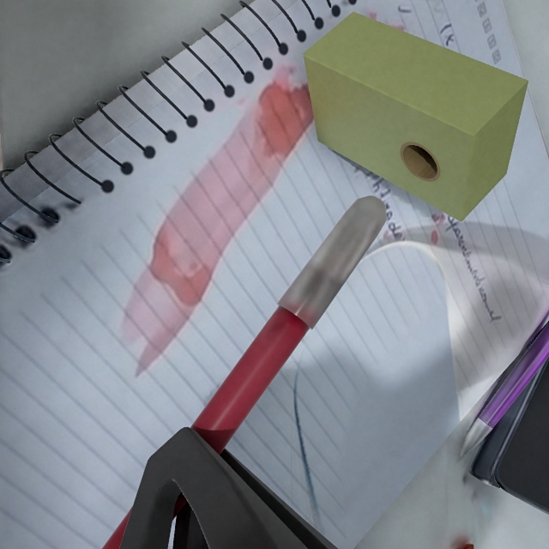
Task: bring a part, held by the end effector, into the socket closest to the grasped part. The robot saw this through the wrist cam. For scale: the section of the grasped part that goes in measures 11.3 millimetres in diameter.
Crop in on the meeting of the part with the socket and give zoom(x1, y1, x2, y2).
zoom(270, 100, 500, 330)
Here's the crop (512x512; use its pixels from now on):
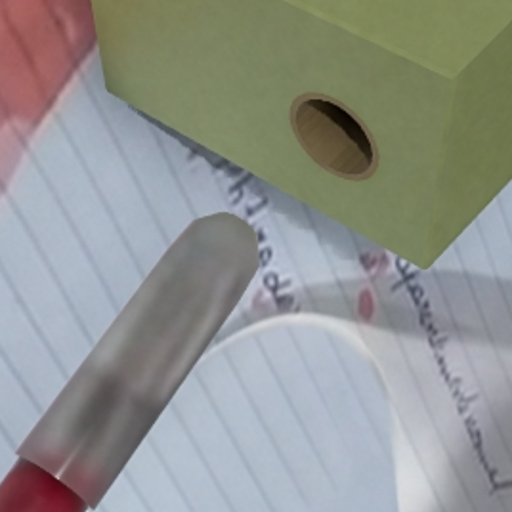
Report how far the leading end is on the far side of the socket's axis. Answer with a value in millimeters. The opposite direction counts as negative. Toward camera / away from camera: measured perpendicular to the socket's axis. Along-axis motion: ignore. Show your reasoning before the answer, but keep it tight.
Leading end at (240, 223), socket at (333, 137)
Gap along the axis ≈ 18.6 mm
Pushed straight in, it lands at (332, 132)
Its miss has a component of 2.7 px closer to the camera
Scale that way ≈ 4.42 px/mm
Offset = 2.7 / 4.42 = 0.6 mm
So: -0.6
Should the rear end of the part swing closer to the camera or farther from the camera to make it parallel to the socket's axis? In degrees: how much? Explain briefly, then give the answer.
If it were straight, the part would be seen about 62° from end-on
It's seen about 69° from end-on
Its rear end leans 69 - 62 = 7° farther from the camera, so its leading end points closer to the camera
So: 7° closer
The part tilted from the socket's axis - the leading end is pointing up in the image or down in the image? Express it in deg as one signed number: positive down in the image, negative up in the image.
-9
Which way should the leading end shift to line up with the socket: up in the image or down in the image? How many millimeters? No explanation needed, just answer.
0.5 mm down
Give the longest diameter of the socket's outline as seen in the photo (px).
94
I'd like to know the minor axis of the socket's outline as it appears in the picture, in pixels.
54
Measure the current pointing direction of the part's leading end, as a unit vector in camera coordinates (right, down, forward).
[0.59, -0.80, 0.15]
